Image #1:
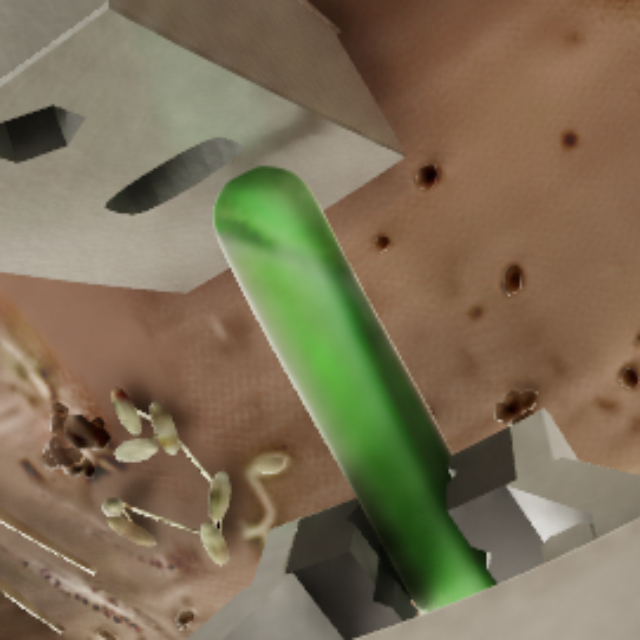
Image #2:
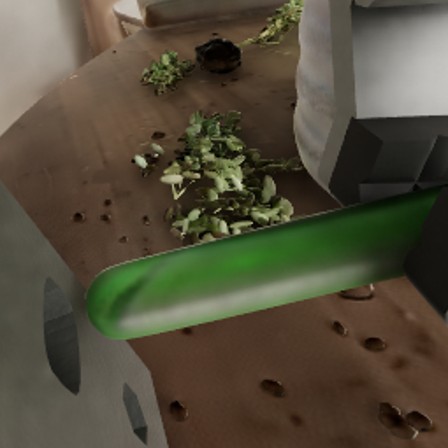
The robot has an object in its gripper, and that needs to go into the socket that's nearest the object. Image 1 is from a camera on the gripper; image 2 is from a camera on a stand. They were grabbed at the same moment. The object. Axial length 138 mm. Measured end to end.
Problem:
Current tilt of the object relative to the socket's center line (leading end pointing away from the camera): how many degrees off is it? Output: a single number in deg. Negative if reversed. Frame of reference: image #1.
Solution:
-8
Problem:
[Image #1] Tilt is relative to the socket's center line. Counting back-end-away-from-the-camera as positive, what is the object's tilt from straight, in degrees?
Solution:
8 degrees
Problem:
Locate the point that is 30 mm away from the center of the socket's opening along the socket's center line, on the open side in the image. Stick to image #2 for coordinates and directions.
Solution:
[232, 267]
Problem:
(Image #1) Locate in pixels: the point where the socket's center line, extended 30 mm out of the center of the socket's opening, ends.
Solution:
[262, 364]
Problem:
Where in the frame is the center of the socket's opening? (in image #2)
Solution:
[61, 331]
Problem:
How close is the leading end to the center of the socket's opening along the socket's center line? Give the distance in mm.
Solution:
3 mm
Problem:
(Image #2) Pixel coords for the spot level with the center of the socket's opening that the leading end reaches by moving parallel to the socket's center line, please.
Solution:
[73, 313]
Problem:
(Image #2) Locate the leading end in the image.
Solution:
[88, 308]
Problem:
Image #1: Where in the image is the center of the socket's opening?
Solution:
[174, 178]
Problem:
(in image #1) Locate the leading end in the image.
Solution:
[244, 174]
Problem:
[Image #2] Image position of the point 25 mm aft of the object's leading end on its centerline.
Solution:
[222, 277]
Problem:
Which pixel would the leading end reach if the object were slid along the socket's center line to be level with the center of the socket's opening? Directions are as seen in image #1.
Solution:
[235, 156]
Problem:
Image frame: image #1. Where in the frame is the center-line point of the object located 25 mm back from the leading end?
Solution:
[321, 328]
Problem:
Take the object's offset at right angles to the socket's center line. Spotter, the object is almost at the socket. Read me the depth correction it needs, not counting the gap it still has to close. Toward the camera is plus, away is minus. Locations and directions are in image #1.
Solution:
+2 mm
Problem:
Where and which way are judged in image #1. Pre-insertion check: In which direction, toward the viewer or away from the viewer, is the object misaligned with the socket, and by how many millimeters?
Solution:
Away from the viewer, 2 mm
